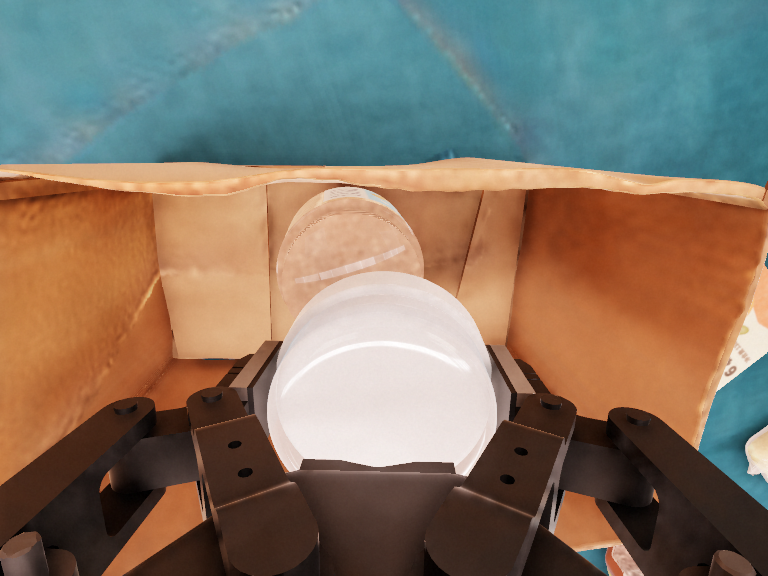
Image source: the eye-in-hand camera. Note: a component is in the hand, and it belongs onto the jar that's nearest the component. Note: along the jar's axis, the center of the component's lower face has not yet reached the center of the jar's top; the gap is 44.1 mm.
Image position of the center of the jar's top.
[353, 284]
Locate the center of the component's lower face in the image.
[384, 366]
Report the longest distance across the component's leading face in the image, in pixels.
199 px
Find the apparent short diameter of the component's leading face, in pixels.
176 px
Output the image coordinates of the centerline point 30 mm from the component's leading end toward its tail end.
[381, 417]
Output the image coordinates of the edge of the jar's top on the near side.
[340, 214]
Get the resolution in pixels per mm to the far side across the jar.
2.2
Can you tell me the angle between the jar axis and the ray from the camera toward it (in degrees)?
20°
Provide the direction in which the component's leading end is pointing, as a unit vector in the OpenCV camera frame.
[0.03, -0.33, 0.94]
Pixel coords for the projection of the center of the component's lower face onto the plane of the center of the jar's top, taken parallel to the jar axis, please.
[373, 315]
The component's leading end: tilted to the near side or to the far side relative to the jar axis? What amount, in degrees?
far side, 3°
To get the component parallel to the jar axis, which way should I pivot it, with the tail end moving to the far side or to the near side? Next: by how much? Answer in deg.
far side, 3°
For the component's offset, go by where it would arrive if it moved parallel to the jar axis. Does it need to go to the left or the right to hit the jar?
left
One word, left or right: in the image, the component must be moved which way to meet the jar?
left
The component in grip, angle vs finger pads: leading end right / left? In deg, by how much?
right, 1°
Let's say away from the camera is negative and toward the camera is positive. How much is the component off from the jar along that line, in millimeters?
-16.7 mm
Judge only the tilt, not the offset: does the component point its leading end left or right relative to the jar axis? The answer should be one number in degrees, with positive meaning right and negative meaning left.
8
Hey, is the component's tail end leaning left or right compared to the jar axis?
left
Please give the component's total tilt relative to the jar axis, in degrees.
8°
